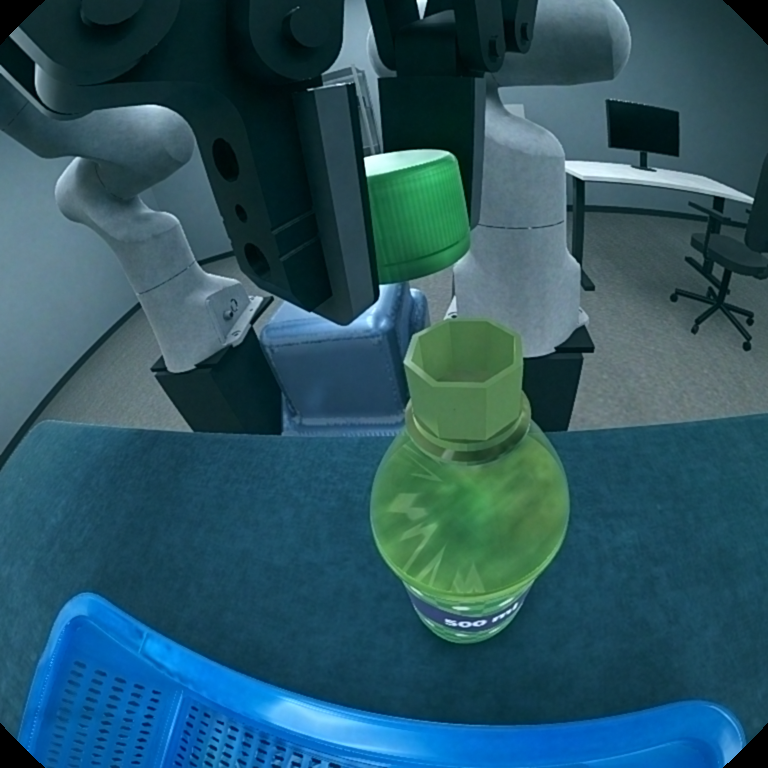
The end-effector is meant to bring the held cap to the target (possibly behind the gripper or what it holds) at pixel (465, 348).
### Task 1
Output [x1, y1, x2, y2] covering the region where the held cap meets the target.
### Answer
[250, 110, 630, 490]
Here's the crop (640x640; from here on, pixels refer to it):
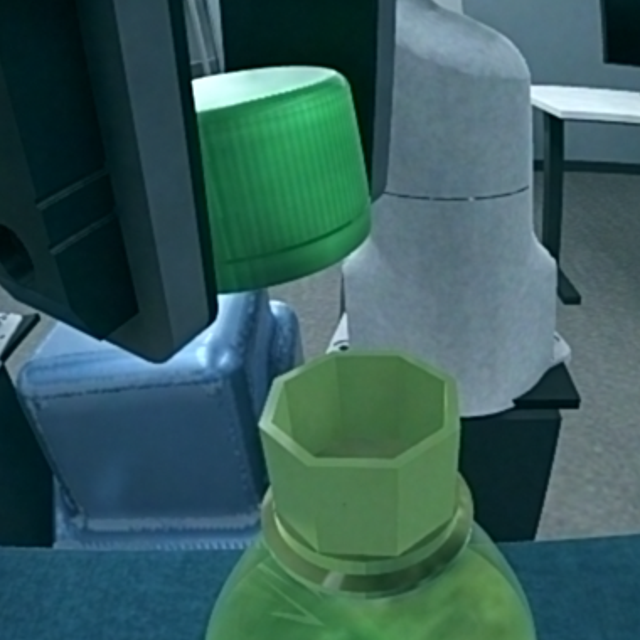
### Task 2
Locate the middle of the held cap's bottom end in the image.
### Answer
(245, 235)
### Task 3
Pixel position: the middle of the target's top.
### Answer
(363, 402)
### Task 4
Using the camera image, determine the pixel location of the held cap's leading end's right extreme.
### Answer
(370, 218)
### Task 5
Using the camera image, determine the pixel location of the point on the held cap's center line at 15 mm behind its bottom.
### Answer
(219, 117)
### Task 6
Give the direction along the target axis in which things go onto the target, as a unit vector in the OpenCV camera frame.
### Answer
[0.19, 0.75, 0.64]
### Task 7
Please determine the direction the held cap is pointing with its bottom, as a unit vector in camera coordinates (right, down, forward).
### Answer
[0.20, 0.70, 0.68]
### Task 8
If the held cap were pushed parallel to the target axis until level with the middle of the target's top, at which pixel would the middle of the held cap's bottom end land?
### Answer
(269, 363)
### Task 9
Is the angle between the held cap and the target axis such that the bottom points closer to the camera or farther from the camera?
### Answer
Farther
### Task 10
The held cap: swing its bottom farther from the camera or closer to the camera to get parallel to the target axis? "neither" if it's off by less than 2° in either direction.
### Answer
Closer
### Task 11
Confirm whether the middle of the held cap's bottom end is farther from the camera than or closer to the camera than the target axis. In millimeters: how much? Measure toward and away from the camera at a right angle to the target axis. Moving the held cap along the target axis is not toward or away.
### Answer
Farther, 11.6 mm
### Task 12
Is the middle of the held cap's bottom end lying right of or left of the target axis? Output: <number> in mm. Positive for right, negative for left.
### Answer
-11.2
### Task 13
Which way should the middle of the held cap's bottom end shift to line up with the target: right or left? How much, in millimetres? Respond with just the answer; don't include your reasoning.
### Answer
Right, 11.2 mm
